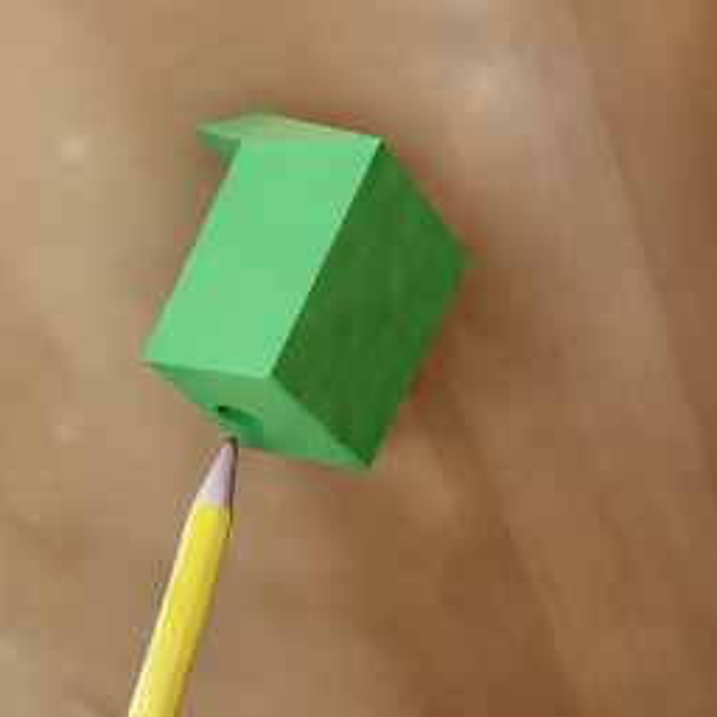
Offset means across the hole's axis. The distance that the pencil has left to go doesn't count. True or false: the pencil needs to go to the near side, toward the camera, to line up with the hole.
True
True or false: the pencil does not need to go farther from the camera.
True
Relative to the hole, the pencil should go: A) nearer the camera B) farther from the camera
A
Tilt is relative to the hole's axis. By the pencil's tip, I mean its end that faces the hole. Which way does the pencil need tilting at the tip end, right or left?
Right
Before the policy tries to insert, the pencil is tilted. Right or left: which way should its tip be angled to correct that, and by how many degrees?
Right, 7 degrees
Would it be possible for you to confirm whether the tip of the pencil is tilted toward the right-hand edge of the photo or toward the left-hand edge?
It is tilted toward the left-hand edge.
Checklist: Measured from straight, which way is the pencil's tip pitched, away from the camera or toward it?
The tip is pitched 25° away from the camera.
